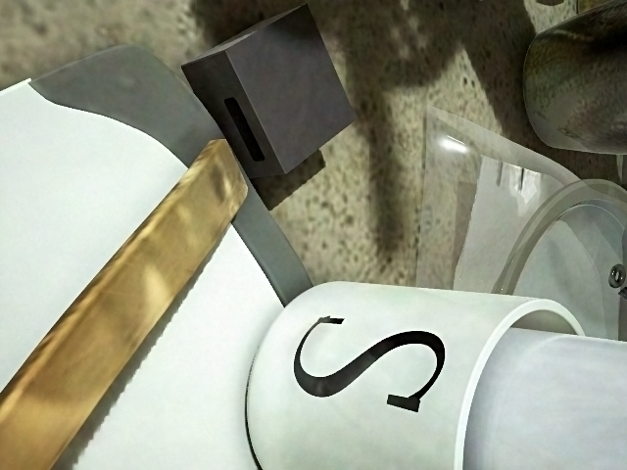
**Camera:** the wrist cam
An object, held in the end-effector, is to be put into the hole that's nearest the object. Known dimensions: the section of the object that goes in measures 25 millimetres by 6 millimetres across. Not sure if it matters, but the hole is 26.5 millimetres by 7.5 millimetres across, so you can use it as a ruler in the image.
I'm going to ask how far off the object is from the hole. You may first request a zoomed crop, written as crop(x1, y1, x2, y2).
crop(10, 0, 390, 380)
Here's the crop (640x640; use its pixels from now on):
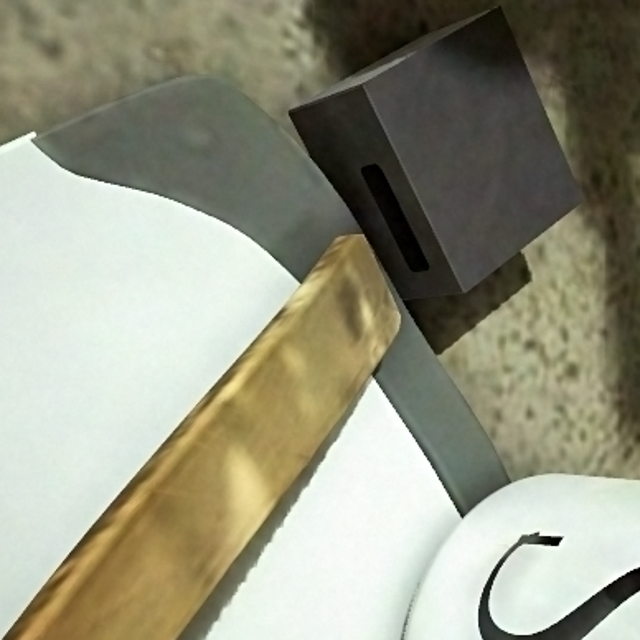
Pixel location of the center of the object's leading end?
x=373, y=277
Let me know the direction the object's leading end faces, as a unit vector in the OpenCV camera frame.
[0.24, -0.54, 0.81]
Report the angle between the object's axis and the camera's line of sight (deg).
34 degrees
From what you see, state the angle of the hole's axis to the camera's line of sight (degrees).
55 degrees
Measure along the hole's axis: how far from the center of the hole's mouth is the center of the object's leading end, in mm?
12 mm
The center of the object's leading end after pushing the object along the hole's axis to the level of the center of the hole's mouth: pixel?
x=408, y=252
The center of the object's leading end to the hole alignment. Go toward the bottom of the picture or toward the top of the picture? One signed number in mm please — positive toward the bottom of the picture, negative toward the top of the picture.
-8
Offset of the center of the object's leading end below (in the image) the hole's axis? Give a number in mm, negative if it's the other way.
8
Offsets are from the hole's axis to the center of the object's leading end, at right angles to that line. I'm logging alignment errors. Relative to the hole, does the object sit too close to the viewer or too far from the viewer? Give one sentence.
It sits too far from the viewer.
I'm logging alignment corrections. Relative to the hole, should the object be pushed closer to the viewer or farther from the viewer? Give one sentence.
It should be pushed closer to the viewer.
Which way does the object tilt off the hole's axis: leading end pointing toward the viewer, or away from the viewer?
away
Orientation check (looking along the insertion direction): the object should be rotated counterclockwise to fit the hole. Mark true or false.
True
